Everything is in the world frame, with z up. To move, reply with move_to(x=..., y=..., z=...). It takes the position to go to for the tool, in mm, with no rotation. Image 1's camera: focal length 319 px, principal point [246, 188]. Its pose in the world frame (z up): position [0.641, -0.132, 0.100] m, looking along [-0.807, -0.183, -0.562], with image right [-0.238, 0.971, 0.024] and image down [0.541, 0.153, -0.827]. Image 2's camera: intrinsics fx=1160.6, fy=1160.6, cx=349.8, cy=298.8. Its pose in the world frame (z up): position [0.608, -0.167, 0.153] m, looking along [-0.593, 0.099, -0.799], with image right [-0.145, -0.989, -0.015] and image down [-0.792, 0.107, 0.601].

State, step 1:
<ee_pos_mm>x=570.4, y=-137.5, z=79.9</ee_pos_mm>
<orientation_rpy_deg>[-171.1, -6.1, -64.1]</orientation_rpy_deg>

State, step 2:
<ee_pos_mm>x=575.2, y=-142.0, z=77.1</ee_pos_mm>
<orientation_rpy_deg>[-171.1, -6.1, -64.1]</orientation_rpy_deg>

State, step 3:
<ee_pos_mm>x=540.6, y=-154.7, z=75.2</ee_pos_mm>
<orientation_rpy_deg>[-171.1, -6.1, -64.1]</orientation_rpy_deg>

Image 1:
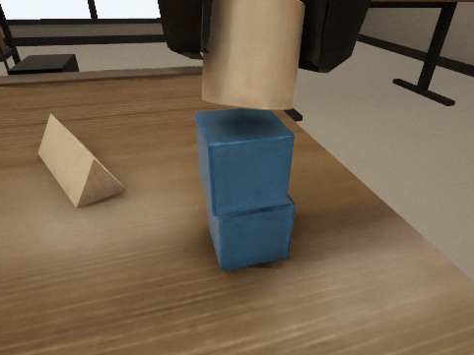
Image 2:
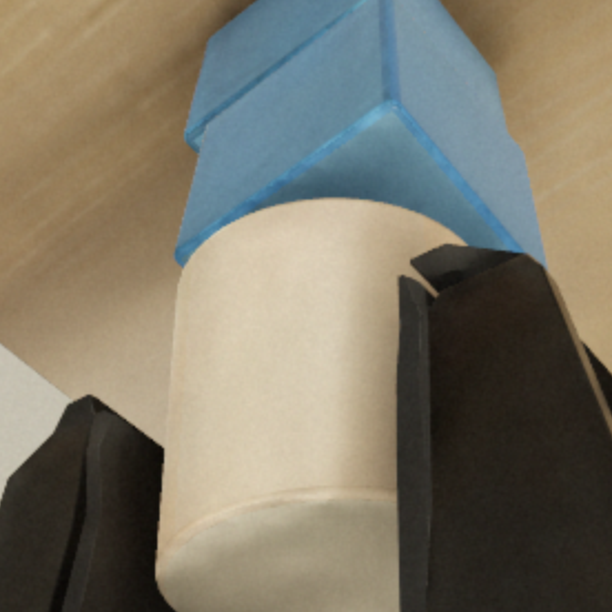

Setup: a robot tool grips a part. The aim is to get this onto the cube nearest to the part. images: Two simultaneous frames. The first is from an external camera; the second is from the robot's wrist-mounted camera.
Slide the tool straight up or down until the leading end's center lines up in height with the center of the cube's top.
move_to(x=540.6, y=-154.7, z=67.5)
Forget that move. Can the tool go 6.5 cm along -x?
move_to(x=475.6, y=-154.7, z=75.2)
